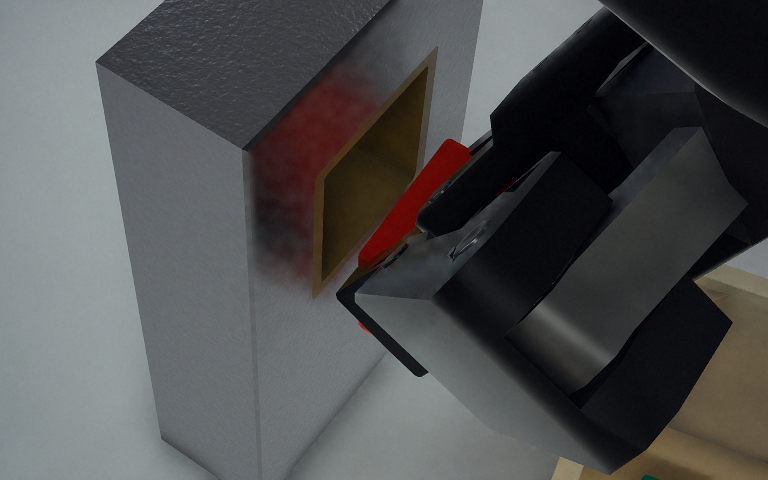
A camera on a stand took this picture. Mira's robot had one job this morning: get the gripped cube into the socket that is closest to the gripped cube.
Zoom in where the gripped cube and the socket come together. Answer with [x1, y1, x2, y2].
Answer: [220, 40, 660, 480]
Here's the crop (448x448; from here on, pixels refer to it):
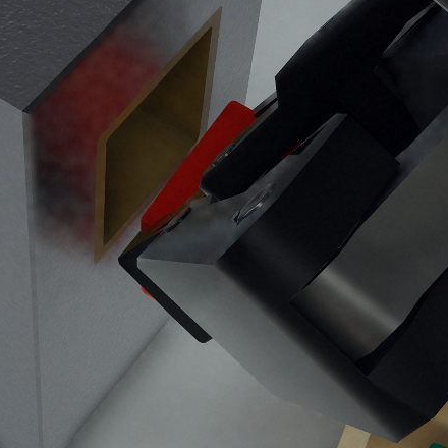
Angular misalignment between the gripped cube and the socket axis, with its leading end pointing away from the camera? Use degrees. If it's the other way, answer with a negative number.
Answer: -2
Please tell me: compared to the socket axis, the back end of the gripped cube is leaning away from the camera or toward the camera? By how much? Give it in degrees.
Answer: 2 degrees away
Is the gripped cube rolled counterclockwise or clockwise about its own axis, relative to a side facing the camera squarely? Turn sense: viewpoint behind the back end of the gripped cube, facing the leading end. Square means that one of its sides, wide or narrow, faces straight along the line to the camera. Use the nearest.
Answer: Clockwise
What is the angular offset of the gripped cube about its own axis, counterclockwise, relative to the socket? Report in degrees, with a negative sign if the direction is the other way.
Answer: +7
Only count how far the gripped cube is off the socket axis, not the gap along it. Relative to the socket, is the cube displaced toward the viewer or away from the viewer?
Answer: Away from the viewer
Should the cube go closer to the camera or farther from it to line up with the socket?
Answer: Closer
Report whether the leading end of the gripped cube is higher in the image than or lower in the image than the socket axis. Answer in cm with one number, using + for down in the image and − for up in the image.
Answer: +0.65
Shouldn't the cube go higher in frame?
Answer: Yes
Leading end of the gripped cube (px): (183, 197)
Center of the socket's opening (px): (156, 138)
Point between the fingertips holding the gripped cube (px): (216, 230)
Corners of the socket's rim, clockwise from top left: (212, 24), (198, 139), (102, 248), (106, 138)
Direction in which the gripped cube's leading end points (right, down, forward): [-0.83, -0.50, 0.25]
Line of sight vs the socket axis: 71 degrees
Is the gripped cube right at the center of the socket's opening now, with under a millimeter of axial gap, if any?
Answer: No
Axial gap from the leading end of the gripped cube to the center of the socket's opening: 0.51 cm
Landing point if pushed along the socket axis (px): (160, 183)
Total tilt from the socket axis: 2 degrees
